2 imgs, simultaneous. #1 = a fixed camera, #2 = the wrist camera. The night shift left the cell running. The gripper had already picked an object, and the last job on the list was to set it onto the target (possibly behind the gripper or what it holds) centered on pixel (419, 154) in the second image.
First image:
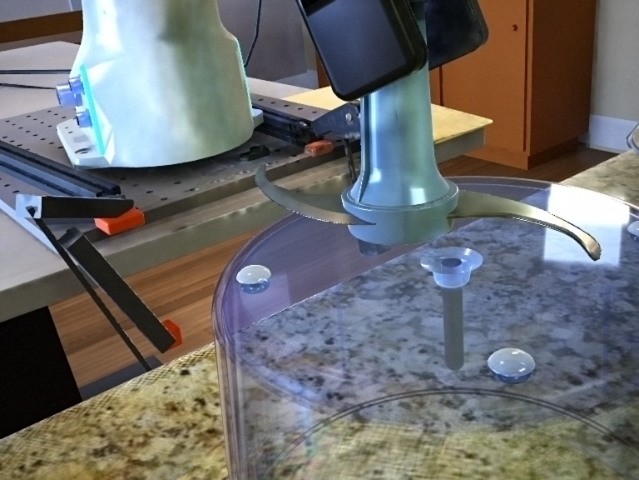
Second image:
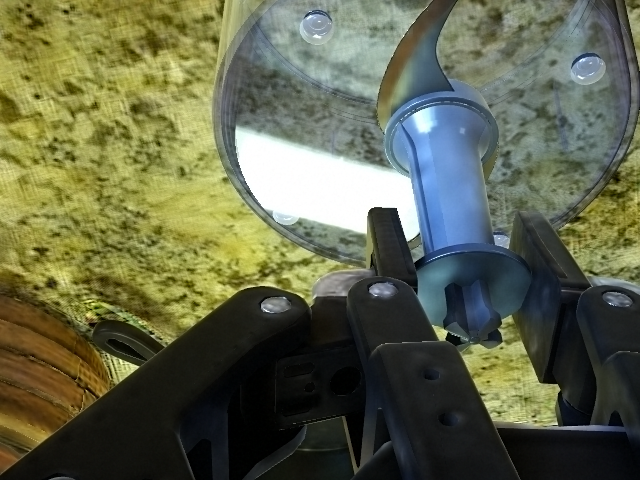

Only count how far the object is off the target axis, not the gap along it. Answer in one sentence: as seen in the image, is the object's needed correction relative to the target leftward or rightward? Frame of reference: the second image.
Its needed correction is leftward.
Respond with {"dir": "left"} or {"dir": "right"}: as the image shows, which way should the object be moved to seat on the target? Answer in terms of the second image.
{"dir": "left"}
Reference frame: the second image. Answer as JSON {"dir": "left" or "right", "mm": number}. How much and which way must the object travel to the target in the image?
{"dir": "left", "mm": 5}
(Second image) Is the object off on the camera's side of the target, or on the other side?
the camera's side
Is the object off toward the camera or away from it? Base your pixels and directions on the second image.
toward
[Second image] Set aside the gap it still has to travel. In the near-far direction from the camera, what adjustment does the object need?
Move it farther from the camera.
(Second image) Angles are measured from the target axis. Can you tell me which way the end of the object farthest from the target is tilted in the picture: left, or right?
Right
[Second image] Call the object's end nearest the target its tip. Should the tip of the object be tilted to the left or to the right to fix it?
The tip should be tilted to the right.
